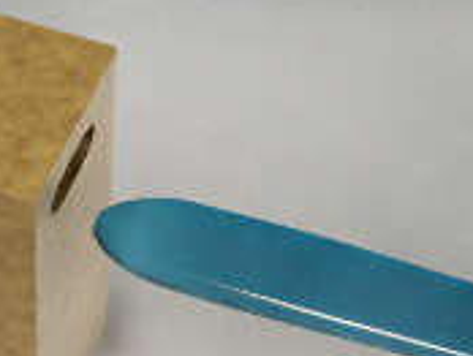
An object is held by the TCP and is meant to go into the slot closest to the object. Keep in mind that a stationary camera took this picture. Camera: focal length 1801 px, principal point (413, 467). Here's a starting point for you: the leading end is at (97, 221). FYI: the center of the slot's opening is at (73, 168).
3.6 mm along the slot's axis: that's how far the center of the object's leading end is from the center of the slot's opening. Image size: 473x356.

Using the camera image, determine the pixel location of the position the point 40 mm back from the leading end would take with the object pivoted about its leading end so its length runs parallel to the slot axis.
(445, 318)
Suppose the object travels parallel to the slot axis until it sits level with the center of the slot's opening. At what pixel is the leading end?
(67, 213)
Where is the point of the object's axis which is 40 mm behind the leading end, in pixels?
(446, 316)
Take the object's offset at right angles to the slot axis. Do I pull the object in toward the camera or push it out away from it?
Pull it in toward the camera, 2.2 mm.
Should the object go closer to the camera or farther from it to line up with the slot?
Closer
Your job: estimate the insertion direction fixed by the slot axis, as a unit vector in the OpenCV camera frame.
[-0.96, -0.27, 0.01]
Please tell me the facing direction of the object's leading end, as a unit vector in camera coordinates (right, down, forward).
[-0.96, -0.27, 0.04]
